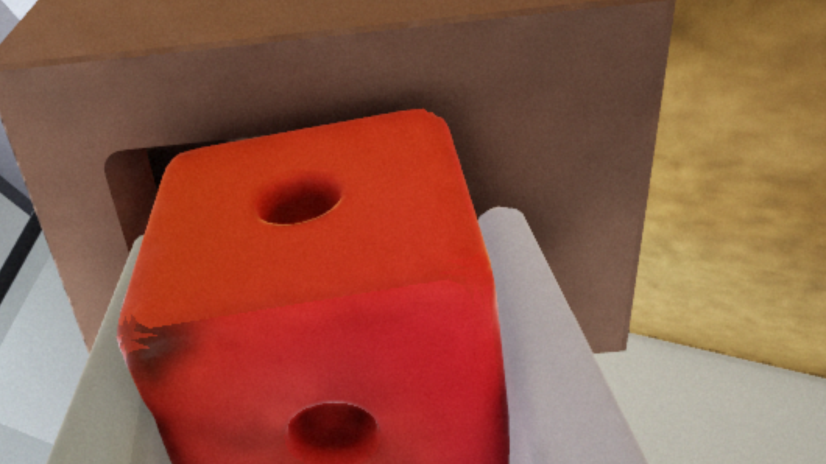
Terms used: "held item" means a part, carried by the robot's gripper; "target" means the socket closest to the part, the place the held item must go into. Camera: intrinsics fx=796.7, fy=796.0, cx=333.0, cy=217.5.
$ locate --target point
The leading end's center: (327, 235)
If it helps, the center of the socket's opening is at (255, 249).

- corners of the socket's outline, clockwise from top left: (98, 152), (370, 124), (388, 331), (159, 351)
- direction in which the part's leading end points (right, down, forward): [-0.02, -0.55, 0.84]
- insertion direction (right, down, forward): [-0.02, -0.56, 0.83]
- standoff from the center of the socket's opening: 4.4 mm
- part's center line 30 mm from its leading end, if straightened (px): (332, 412)
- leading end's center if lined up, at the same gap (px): (253, 268)
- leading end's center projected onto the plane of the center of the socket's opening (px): (327, 217)

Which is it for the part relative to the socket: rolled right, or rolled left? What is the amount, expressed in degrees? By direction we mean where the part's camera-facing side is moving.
left, 5 deg

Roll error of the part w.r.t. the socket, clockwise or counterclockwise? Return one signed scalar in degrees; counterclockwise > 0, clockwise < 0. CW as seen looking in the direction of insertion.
5

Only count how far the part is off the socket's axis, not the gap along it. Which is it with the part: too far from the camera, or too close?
Too close to the camera, 5.8 mm.

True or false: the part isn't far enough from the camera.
True

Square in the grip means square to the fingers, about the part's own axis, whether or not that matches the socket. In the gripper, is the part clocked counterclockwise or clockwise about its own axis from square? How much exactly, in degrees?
counterclockwise, 7 deg

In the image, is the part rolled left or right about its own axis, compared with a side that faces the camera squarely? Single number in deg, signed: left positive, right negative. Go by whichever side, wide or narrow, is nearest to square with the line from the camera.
10

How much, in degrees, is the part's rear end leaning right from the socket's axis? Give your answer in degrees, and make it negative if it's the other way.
0
